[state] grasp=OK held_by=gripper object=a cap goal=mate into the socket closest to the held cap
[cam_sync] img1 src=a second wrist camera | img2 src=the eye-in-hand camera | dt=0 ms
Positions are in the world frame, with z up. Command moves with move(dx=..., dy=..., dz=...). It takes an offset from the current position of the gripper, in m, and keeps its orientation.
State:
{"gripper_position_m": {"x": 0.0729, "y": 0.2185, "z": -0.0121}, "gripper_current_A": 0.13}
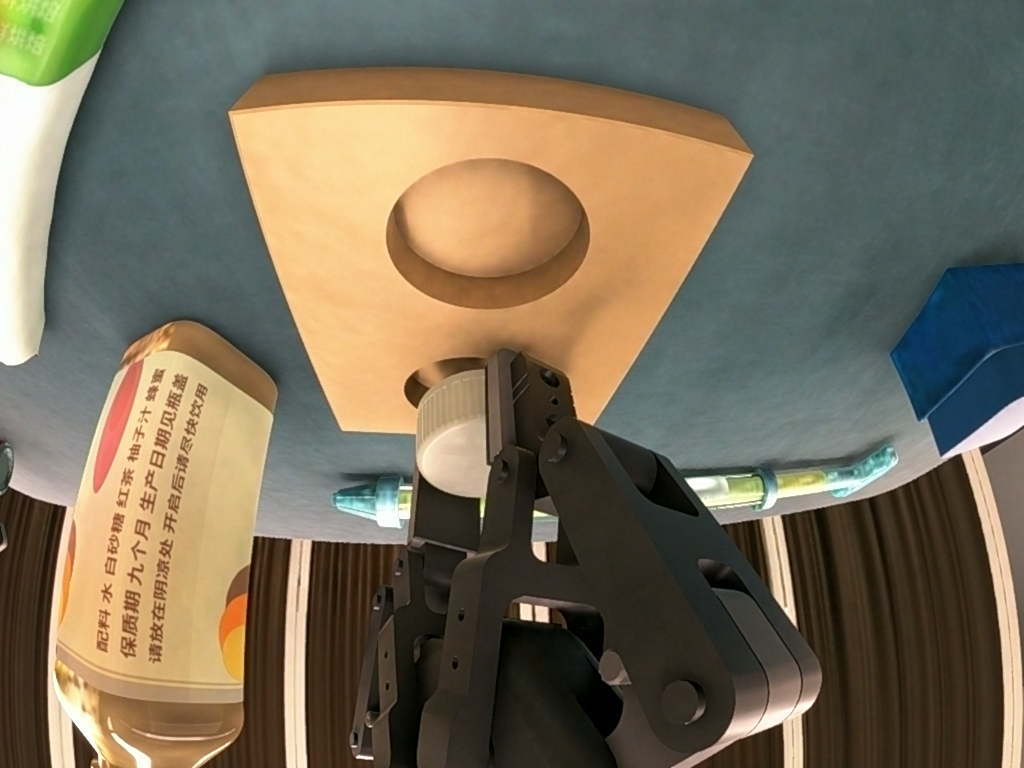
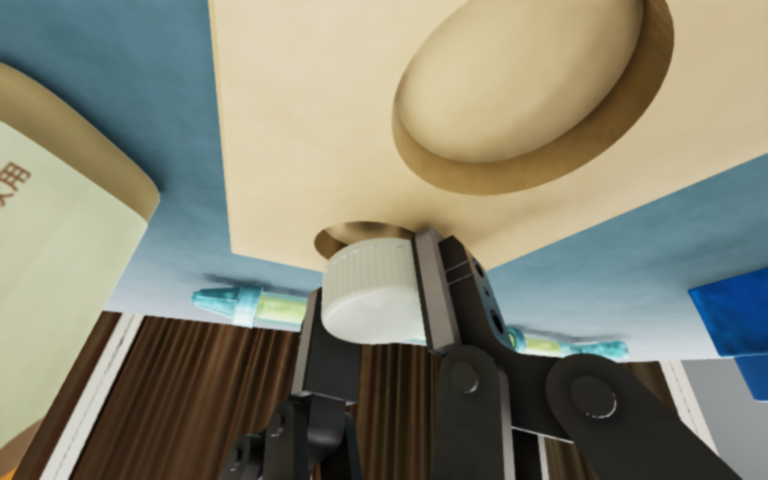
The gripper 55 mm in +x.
move(dx=0.0550, dy=0.0000, dz=0.0000)
